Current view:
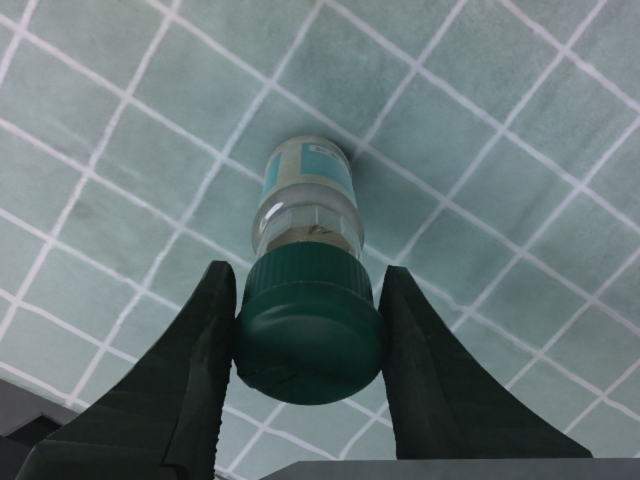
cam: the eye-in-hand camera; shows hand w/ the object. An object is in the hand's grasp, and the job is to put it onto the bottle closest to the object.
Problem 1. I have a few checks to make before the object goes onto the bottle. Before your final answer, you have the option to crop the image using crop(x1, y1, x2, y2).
crop(240, 190, 450, 400)
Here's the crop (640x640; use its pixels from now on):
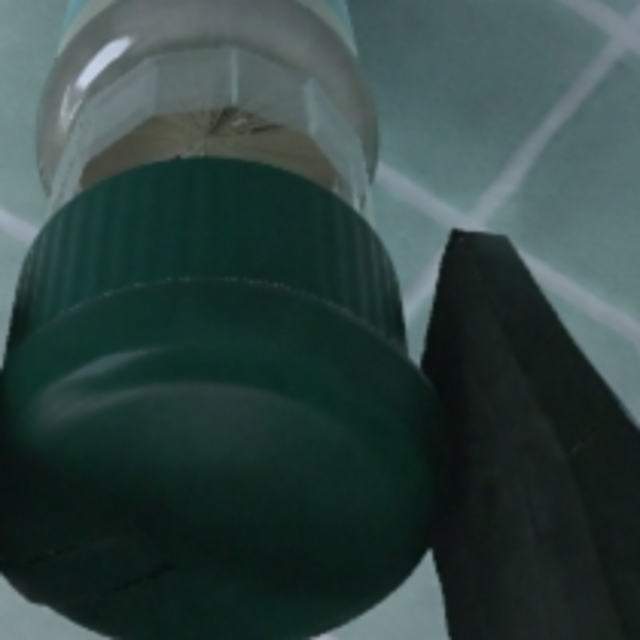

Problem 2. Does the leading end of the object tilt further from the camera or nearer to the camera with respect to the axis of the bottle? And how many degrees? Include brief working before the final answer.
Leading end at (208, 308)
20 mm back along its center line: (203, 479)
If it were straight, that would be at (208, 433)
The difference has a component of 49.8 px further from the camera
At about 11.14 px/mm, that's 49.8 / 11.14 = 4.5 mm
Its tail end leans asin(4.5 / 20) = 13° that way, so its leading end points nearer to the camera
Answer: Nearer, 13°

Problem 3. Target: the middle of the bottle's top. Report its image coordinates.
(211, 248)

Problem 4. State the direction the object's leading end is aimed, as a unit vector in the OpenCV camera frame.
[0.00, -0.58, 0.81]

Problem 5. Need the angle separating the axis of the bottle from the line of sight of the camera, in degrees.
26°

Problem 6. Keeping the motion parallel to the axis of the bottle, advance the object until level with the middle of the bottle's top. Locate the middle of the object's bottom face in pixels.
(208, 248)
